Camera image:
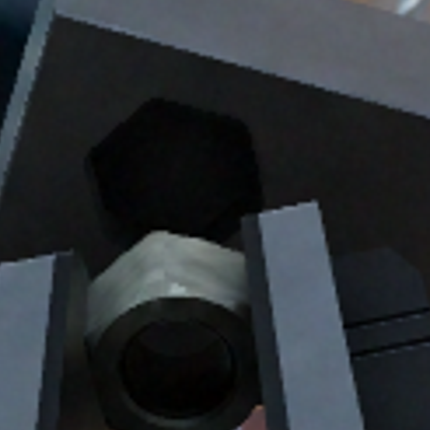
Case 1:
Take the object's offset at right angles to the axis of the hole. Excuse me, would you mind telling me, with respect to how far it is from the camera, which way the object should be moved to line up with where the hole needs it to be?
Farther from the camera

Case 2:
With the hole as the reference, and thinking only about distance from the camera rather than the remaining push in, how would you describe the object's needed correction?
Further from the camera

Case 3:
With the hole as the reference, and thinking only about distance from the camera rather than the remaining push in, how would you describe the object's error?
Closer to the camera than the target
